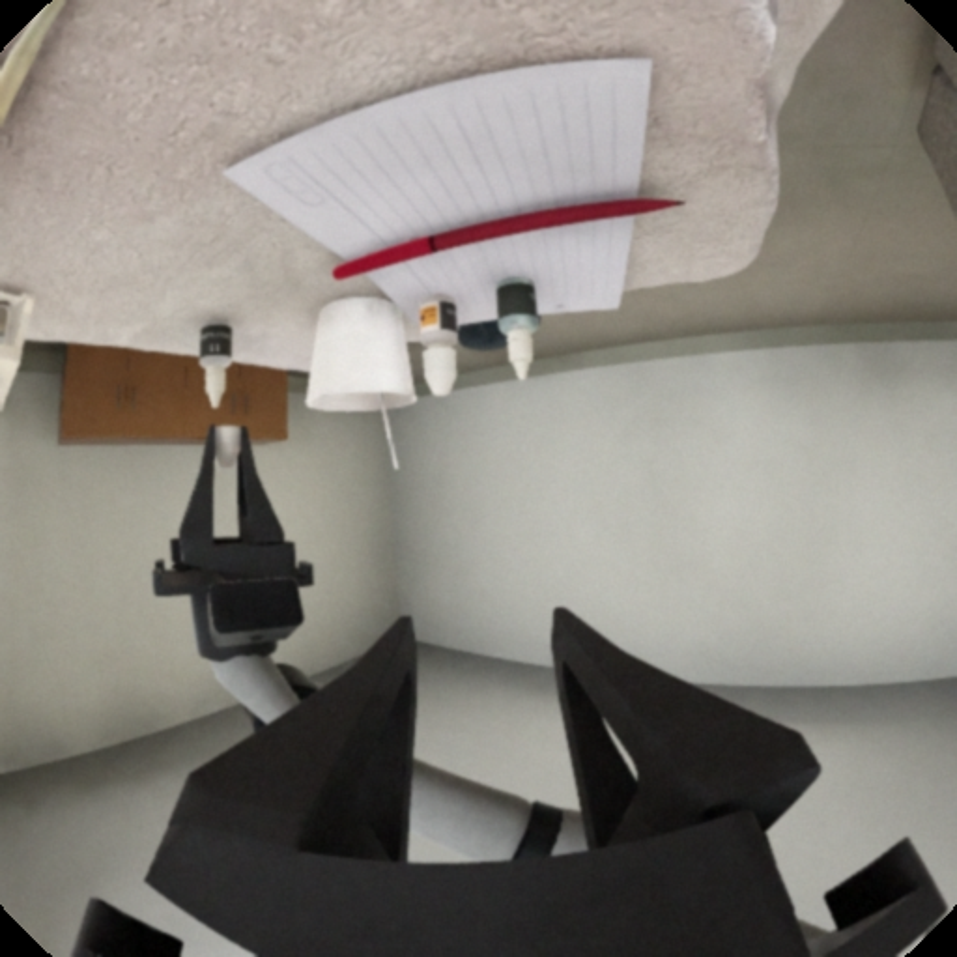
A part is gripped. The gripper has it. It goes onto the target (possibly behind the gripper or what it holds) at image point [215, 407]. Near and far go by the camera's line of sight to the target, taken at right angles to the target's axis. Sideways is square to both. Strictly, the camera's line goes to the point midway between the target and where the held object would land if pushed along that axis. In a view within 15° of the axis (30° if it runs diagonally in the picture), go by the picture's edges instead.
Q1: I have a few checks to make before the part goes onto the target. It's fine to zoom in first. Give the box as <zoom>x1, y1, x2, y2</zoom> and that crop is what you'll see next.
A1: <zoom>100, 340, 290, 530</zoom>
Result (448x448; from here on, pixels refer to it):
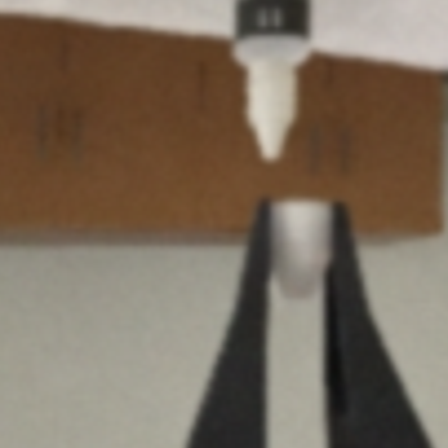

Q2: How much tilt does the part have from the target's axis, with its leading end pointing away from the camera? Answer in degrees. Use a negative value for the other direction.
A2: 1

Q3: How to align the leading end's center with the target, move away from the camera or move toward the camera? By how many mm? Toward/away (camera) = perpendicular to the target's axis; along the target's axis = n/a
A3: Hard to tell from this view: somewhere between 28.0 mm toward and 1.0 mm away. A closer look or another angle would help.

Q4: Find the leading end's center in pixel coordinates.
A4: (298, 205)

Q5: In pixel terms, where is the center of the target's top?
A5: (271, 158)

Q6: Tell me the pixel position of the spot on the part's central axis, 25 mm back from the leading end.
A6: (299, 295)

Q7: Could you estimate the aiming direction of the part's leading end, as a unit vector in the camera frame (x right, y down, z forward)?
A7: [-0.05, -1.00, 0.01]

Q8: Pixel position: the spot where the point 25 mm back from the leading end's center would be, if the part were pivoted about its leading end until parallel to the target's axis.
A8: (300, 295)
